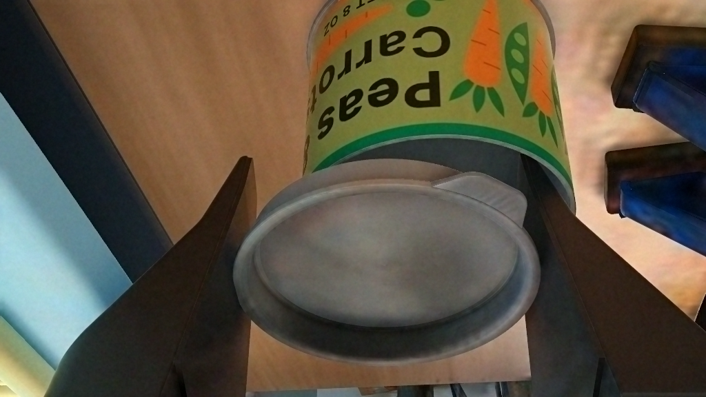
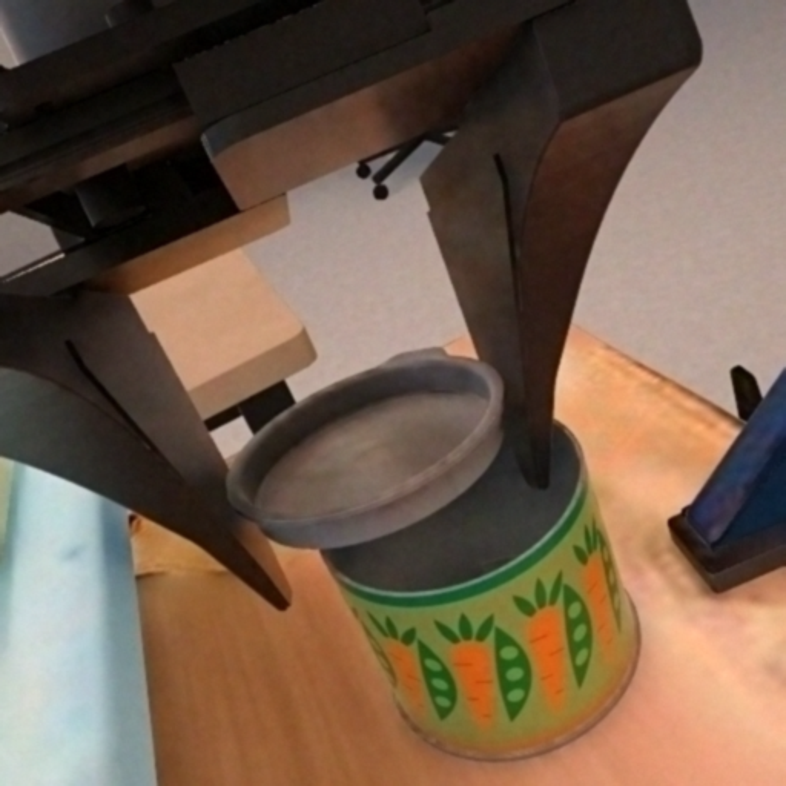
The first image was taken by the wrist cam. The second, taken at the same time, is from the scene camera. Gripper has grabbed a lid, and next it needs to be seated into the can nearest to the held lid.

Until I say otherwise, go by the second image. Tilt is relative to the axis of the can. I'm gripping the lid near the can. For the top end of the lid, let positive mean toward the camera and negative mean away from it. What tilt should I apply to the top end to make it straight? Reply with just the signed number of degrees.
6
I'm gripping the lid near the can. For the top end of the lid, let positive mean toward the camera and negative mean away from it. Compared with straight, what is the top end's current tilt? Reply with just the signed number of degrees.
-6
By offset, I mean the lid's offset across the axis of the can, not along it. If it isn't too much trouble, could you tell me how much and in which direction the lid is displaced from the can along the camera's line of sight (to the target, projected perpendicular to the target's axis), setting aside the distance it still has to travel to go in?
4 mm away from the camera
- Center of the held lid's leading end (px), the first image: [385, 251]
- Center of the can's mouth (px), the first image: [435, 222]
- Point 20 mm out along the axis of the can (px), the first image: [438, 298]
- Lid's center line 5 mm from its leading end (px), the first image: [385, 269]
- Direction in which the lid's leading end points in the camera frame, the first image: [0.01, -0.75, 0.66]
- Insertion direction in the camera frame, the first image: [0.02, -0.81, 0.58]
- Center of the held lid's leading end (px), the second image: [377, 464]
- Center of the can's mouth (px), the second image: [445, 489]
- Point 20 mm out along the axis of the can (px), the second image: [416, 420]
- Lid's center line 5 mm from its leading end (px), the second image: [369, 445]
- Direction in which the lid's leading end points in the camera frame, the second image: [0.35, 0.85, 0.39]
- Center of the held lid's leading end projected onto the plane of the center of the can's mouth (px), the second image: [393, 500]
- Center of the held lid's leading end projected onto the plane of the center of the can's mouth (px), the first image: [385, 210]
